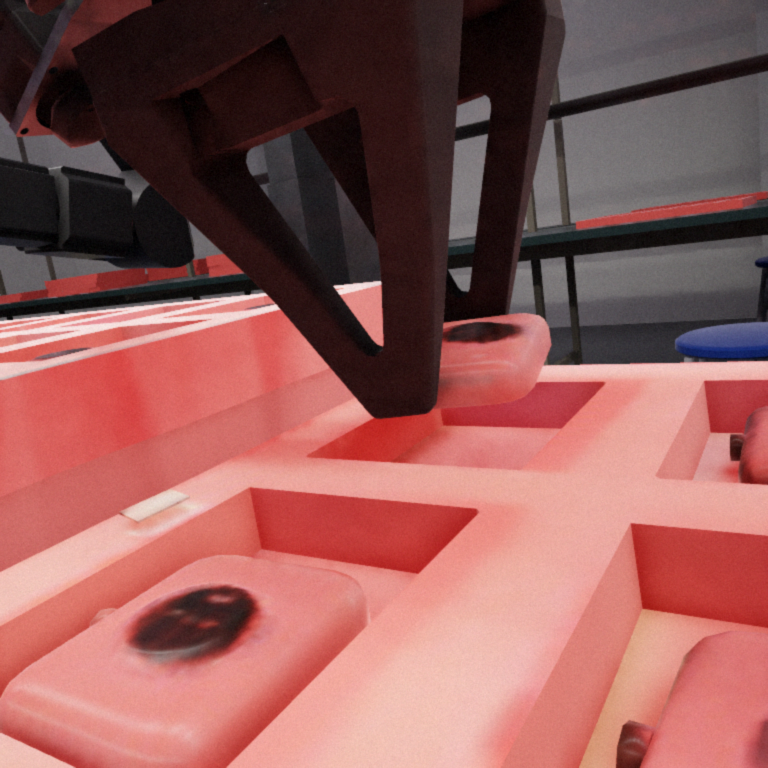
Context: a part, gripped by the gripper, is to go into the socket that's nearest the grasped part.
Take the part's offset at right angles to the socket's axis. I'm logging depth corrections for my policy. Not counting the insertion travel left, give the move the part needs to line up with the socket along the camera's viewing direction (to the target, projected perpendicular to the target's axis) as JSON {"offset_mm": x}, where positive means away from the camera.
{"offset_mm": -2.8}

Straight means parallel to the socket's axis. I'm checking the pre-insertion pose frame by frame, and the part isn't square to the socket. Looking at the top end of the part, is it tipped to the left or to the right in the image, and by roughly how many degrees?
To the left, about 3°

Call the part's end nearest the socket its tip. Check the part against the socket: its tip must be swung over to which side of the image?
Left

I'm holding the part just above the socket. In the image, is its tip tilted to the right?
Yes

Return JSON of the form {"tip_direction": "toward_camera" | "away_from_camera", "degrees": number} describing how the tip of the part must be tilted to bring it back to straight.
{"tip_direction": "toward_camera", "degrees": 5}

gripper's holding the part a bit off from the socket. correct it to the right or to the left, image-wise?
to the left
